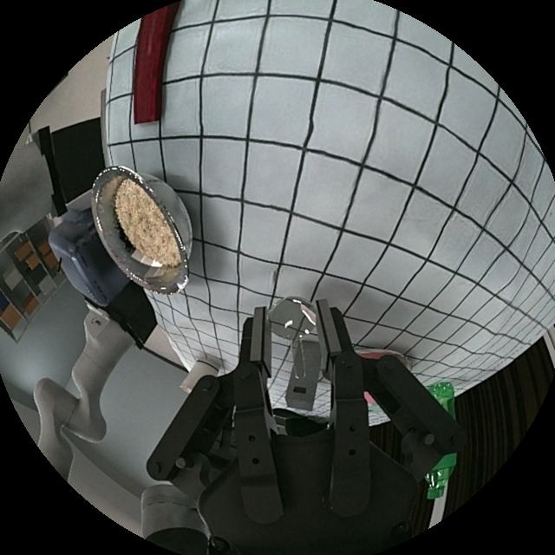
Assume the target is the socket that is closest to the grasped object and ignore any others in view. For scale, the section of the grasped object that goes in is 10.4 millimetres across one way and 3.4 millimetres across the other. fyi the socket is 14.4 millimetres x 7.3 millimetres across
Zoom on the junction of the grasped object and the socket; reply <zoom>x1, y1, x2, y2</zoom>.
<zoom>240, 330, 340, 430</zoom>
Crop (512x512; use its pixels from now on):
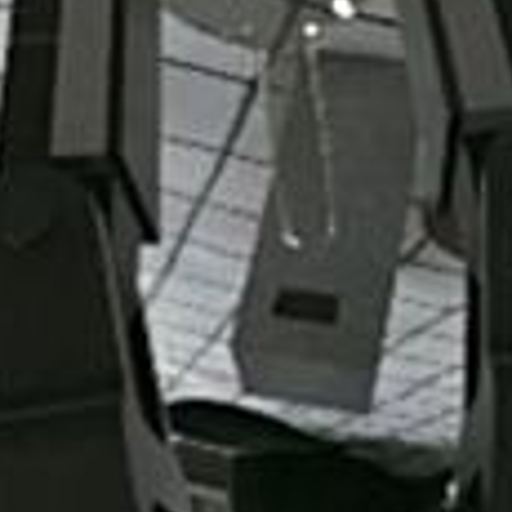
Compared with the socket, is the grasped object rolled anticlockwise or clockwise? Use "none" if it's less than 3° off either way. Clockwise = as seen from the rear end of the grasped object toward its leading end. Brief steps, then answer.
Across its leading end, its midline runs from (292, 242) to (328, 237)
Matched to the socket, that would run from (292, 237) to (328, 242)
So it's rolled about 19° anticlockwise
So: Anticlockwise
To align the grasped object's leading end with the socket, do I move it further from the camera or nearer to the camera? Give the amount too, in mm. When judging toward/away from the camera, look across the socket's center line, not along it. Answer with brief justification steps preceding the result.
Leading end at (310, 240), socket at (306, 305)
Gap along the axis ≈ 15.4 mm
Pushed straight in, it lands at (311, 264)
Its miss has a component of 41.2 px further from the camera
Scale that way ≈ 4.19 px/mm
Offset = 41.2 / 4.19 = 9.8 mm
So: Nearer, 9.8 mm
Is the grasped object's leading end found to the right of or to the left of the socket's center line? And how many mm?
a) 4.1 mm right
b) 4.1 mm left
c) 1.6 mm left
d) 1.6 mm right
d
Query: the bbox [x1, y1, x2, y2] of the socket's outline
[271, 286, 338, 325]
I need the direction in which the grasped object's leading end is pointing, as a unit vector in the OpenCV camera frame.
[0.14, 0.74, 0.66]
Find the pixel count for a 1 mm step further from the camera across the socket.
4.2
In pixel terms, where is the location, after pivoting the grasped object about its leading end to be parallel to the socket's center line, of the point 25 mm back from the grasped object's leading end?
(308, 193)
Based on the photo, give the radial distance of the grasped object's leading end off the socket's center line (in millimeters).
10.0 mm
